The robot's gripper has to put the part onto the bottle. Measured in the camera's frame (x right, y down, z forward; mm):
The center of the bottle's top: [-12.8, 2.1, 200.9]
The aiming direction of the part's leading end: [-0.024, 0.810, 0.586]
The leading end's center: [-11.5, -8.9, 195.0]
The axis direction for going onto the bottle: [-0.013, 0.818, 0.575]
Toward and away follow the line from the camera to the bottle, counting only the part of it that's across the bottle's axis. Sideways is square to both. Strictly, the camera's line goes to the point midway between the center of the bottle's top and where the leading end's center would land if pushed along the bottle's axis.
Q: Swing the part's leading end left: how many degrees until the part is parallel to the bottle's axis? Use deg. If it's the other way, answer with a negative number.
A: -0.6

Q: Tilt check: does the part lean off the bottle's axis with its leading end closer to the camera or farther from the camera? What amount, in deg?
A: 0.8 deg farther

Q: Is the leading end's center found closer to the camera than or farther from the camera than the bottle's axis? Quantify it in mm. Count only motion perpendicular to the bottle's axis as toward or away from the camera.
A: 1 mm farther

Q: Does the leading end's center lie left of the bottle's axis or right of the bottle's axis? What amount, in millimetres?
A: 1 mm right
